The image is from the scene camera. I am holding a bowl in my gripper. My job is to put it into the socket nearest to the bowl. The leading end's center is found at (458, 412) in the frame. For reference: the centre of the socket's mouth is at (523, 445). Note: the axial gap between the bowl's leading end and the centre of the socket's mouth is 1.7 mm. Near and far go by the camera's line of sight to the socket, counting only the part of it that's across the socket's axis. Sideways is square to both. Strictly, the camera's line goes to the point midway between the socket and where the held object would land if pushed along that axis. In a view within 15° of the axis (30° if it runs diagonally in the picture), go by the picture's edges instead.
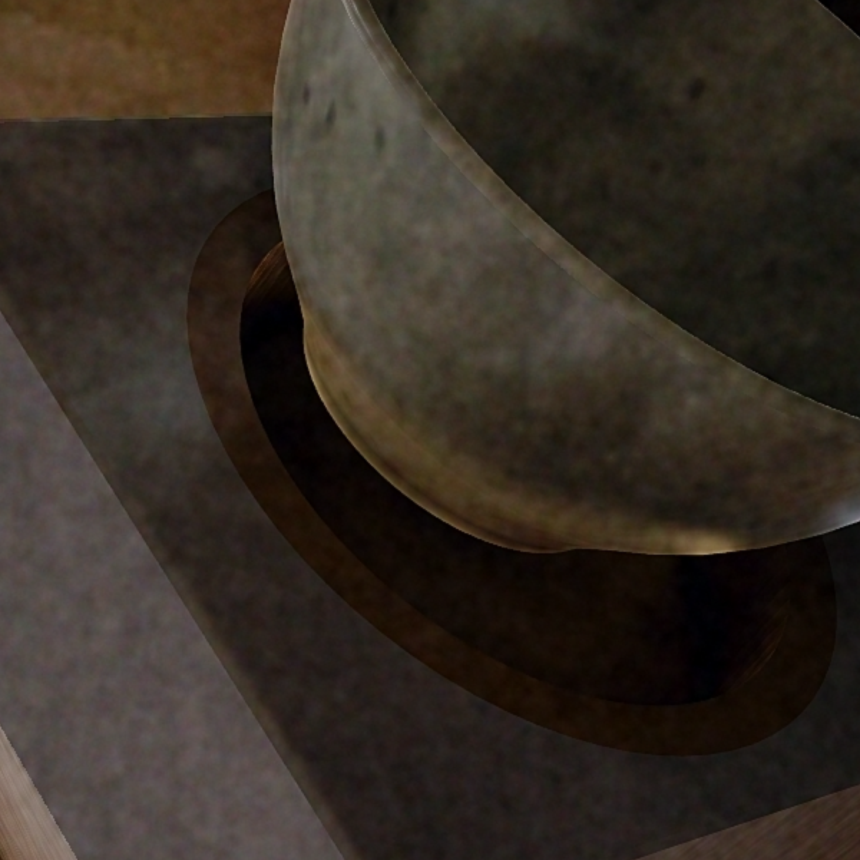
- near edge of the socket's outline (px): (405, 601)
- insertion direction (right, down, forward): [-0.48, 0.67, 0.57]
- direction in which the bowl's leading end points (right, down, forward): [-0.53, 0.67, 0.52]
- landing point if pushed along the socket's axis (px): (451, 420)
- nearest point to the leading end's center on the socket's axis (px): (530, 436)
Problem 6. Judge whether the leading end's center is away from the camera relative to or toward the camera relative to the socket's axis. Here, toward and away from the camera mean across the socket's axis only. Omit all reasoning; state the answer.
toward
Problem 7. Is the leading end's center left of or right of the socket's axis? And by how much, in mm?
9.7 mm left
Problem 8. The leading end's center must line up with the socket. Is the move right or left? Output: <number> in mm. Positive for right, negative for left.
+9.7
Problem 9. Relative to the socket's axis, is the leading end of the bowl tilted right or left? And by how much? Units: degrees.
2° left
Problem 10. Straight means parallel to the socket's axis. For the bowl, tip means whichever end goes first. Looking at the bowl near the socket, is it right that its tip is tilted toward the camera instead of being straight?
Yes
